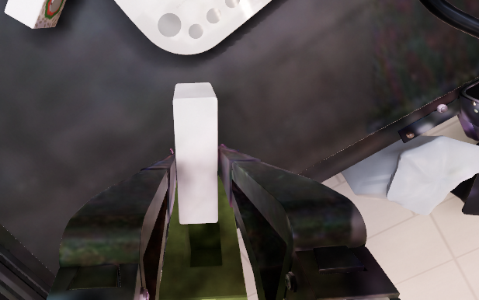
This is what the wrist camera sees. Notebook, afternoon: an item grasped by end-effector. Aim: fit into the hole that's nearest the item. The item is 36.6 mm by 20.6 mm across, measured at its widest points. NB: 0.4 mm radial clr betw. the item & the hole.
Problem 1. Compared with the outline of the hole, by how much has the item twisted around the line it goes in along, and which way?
Anticlockwise, 4°.
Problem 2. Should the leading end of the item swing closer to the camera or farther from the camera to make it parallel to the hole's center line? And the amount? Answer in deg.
farther, 2 degrees
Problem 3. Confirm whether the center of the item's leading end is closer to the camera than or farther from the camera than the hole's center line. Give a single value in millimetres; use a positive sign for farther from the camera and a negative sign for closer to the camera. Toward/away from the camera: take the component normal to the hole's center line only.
+5.5
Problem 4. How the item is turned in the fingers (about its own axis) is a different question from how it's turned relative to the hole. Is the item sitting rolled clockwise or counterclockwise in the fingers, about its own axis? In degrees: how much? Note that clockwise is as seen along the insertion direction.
clockwise, 2 degrees
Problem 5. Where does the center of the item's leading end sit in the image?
(197, 203)
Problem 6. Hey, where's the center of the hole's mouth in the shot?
(202, 240)
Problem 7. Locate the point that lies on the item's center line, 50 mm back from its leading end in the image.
(194, 123)
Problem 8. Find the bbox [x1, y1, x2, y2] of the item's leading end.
[179, 185, 218, 224]
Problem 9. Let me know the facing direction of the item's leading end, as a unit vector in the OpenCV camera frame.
[0.03, 0.96, 0.29]
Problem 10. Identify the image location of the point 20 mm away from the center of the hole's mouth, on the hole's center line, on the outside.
(198, 212)
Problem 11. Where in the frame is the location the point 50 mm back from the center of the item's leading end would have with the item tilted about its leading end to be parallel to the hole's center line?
(186, 124)
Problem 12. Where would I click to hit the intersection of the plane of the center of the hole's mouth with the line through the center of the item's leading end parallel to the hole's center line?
(201, 233)
